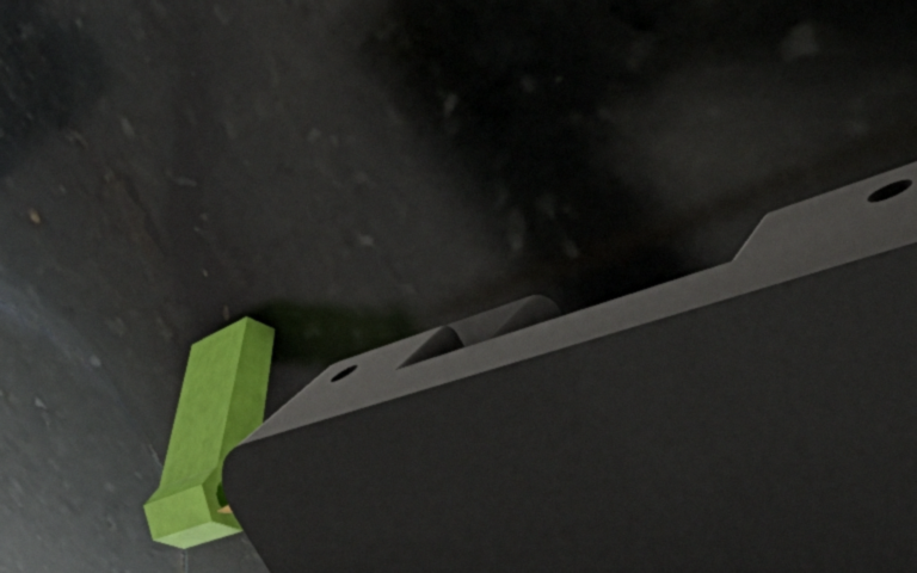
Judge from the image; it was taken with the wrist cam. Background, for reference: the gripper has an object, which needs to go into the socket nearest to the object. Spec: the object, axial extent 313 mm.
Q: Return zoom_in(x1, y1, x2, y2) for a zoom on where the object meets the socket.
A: zoom_in(160, 443, 290, 573)
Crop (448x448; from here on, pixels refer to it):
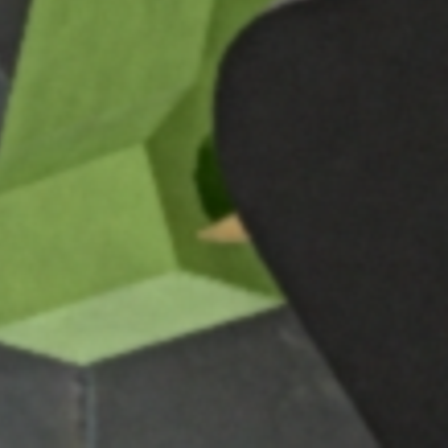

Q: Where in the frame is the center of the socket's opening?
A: (250, 178)

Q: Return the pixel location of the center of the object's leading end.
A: (200, 235)

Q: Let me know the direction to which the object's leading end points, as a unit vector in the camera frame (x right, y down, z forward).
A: [-0.71, 0.27, 0.65]

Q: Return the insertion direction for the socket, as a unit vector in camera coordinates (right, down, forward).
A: [-0.70, 0.32, 0.64]

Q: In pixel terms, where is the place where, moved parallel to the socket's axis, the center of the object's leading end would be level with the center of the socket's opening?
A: (192, 238)

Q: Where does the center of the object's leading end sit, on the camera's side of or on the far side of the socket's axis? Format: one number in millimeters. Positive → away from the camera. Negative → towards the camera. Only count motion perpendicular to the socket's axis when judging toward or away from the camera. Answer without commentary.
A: -6
